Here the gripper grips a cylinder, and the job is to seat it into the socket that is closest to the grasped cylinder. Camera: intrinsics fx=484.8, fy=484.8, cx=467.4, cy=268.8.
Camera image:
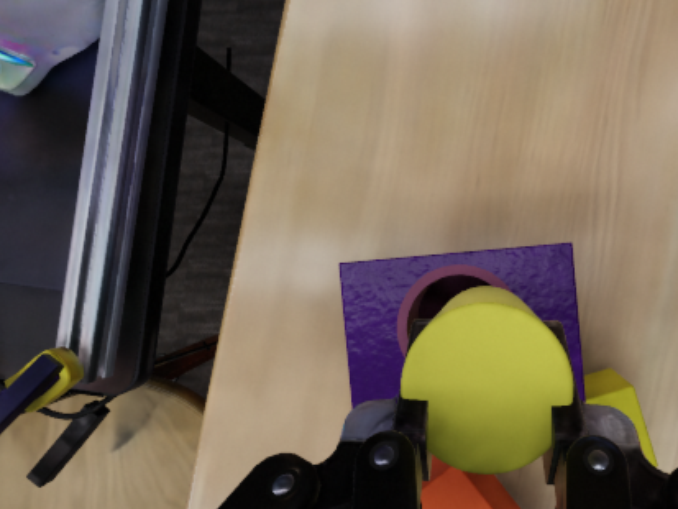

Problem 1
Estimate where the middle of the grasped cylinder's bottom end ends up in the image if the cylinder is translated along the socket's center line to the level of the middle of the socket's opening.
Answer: (486, 337)

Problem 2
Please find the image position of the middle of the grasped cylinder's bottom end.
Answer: (486, 337)

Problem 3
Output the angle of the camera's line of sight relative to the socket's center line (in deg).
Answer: 8

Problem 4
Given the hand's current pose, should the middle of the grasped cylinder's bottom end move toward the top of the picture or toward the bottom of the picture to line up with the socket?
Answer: Up

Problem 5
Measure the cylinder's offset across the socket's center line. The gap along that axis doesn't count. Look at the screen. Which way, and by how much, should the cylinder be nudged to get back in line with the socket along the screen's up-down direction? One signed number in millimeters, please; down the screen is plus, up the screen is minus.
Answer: -4 mm

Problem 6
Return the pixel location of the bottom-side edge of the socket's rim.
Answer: (459, 381)

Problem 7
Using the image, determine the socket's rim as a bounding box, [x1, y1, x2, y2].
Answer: [407, 275, 512, 380]

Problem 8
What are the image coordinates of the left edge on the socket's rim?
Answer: (406, 327)

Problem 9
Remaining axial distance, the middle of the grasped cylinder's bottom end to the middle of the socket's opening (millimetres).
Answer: Can't tell exactly when looking along the axis: probably 0 to 8 mm. A look from the side would settle it.

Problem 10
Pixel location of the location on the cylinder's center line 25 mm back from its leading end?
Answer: (486, 349)

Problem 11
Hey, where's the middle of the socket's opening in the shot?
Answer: (459, 327)
